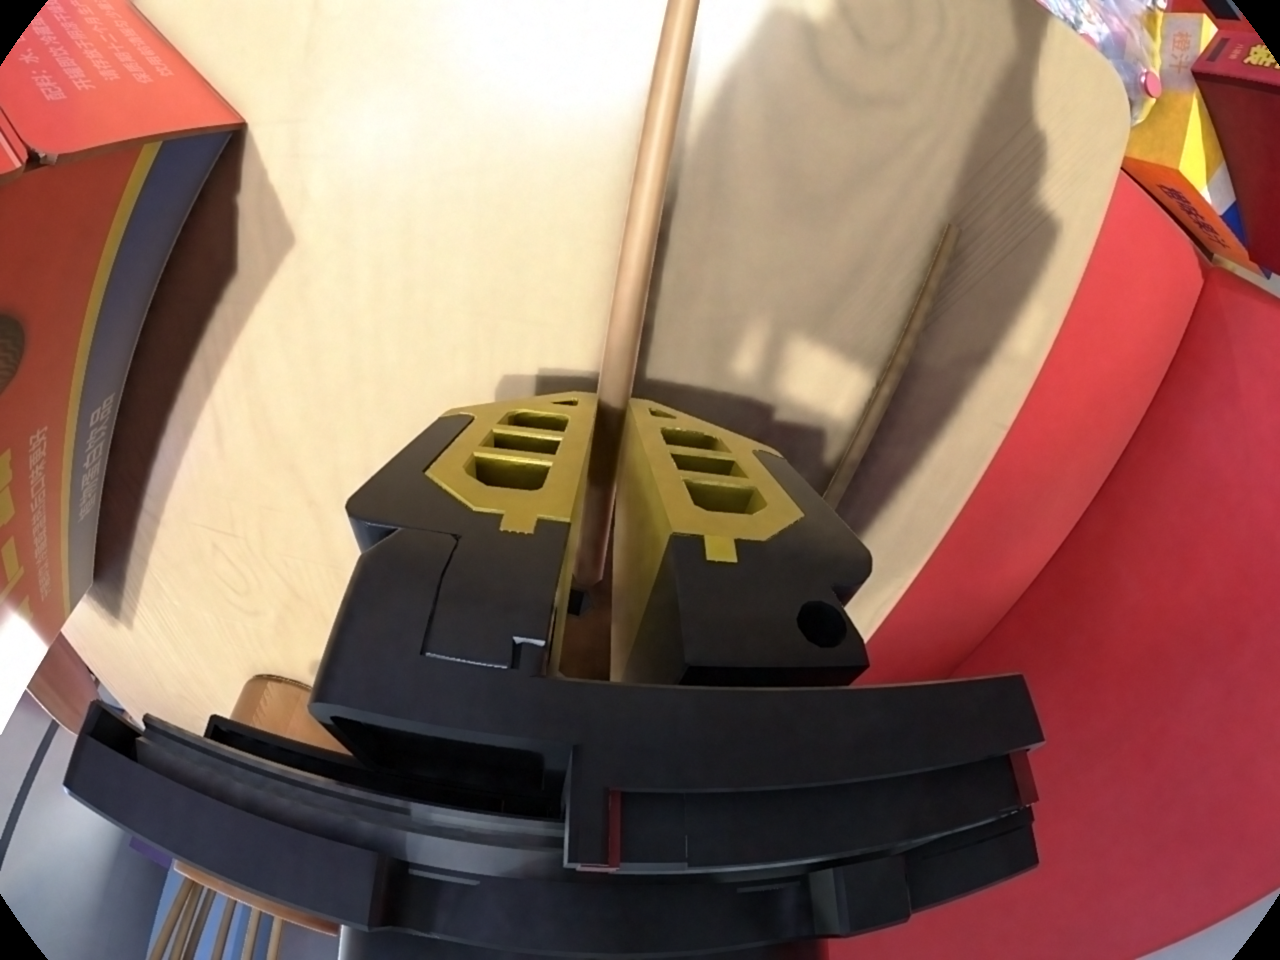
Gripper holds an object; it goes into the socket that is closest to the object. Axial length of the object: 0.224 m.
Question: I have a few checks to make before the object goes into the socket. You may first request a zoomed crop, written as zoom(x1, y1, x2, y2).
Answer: zoom(530, 500, 670, 640)
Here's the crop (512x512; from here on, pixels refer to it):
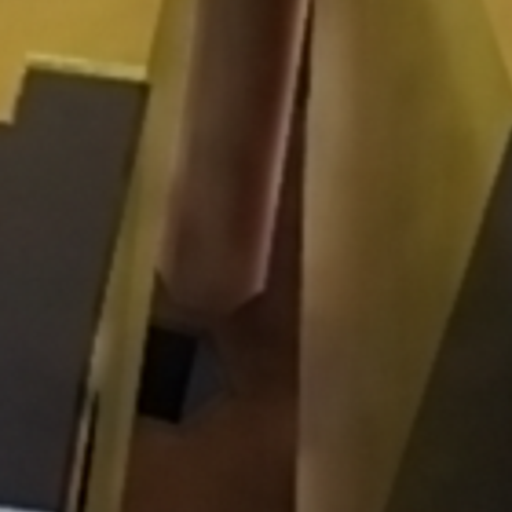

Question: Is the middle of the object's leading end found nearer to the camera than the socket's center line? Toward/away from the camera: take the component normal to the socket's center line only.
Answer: no

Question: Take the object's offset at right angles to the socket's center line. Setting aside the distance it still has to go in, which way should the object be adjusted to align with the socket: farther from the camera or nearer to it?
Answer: Nearer

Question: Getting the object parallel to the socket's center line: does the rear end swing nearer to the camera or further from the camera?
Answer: nearer

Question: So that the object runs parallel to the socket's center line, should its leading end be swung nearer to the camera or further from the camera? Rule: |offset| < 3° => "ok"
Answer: further

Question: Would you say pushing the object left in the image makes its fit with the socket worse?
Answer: No

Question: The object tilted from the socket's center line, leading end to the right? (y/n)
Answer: yes

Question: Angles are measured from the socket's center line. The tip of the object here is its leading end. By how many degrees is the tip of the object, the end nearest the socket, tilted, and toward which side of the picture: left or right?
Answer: 4° to the right
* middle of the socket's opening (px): (155, 371)
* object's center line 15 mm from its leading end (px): (233, 111)
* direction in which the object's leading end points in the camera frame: [-0.16, 0.84, 0.51]
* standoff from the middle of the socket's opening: 0.5 cm
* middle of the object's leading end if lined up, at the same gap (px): (165, 326)
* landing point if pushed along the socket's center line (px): (199, 322)
